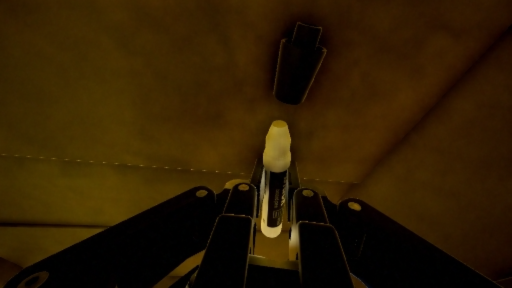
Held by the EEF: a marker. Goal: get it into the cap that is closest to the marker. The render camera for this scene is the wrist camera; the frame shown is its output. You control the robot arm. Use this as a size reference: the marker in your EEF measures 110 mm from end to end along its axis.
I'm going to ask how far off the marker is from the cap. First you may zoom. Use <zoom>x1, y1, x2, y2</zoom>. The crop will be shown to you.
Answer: <zoom>200, 60, 340, 200</zoom>
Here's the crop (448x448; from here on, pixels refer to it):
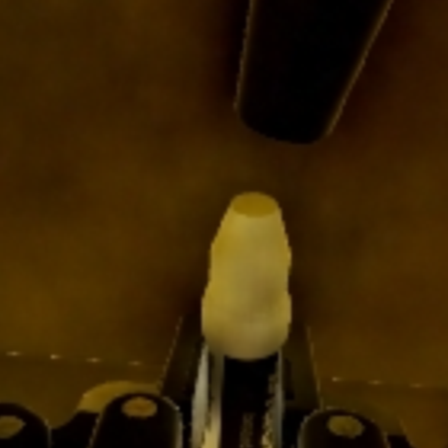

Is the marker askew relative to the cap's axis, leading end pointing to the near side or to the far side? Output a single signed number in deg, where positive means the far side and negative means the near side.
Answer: 1

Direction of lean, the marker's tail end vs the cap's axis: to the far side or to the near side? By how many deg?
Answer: 1° to the near side

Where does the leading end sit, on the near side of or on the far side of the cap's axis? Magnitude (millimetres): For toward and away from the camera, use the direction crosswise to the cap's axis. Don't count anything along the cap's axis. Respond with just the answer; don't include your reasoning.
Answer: 2.4 mm to the near side

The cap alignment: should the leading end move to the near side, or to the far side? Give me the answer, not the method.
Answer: far side

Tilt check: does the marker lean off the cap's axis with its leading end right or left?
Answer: left

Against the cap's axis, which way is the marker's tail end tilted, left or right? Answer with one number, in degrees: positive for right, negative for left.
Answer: 10

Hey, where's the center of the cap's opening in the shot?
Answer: [282, 117]

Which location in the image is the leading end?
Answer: [254, 204]

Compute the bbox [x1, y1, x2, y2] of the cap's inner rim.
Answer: [236, 97, 328, 141]

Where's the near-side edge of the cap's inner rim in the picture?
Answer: [276, 137]

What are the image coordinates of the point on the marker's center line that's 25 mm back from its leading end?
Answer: [245, 315]

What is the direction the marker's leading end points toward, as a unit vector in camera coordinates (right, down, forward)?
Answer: [-0.01, -0.80, -0.60]

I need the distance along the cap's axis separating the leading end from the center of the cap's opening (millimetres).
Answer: 15.0

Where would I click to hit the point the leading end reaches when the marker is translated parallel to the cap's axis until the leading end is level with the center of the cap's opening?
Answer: [278, 123]
